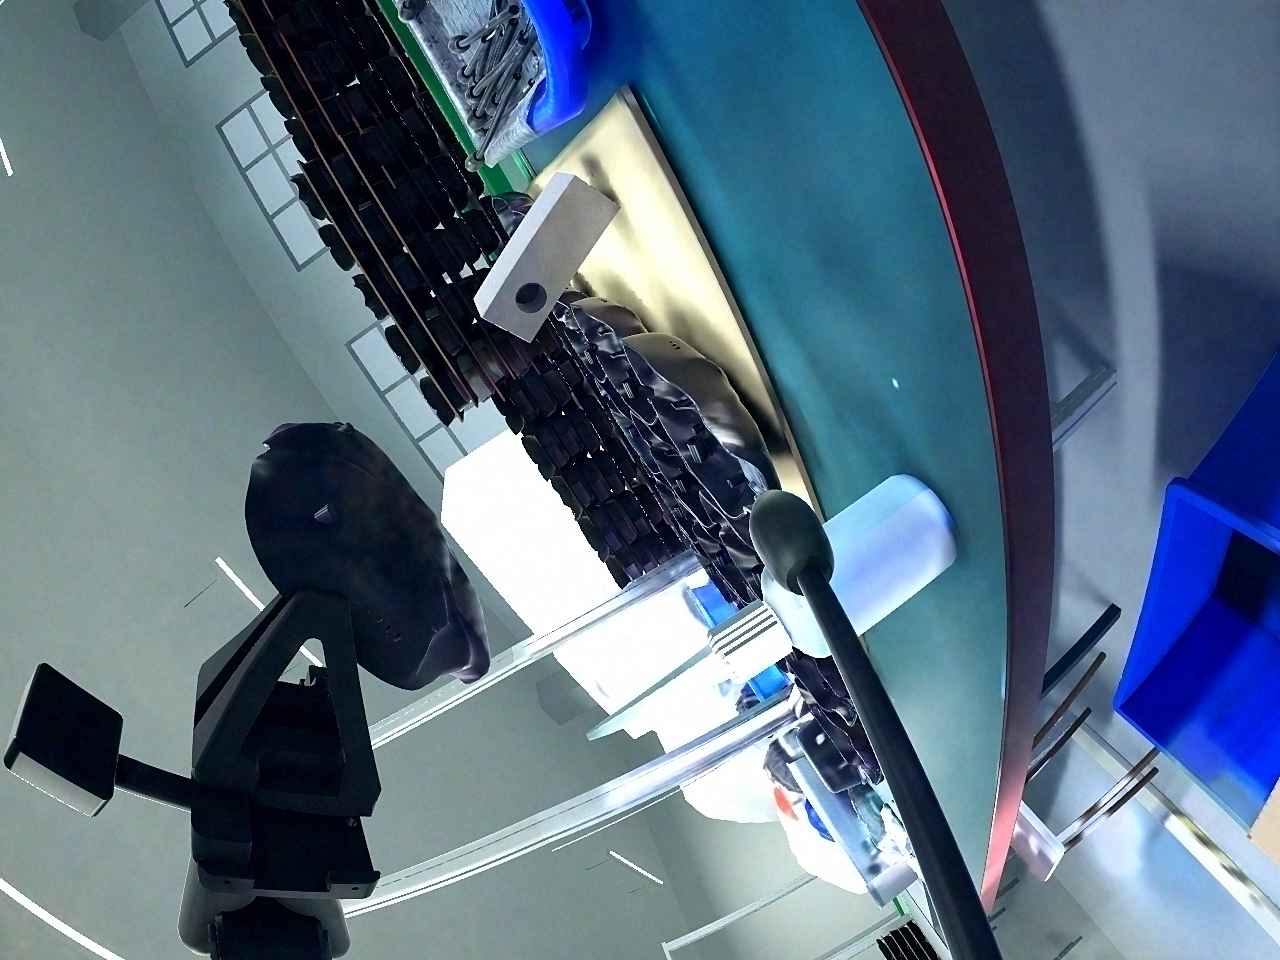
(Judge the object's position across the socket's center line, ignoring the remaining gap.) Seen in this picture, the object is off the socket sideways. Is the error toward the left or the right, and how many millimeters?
Toward the right, 16.3 mm

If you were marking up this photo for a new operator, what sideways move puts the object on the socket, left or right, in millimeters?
Left, 16.3 mm

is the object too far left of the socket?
no

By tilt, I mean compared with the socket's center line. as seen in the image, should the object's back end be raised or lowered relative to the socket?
it should be lowered.

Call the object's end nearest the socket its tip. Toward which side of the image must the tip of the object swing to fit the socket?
Left

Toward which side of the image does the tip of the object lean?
Right
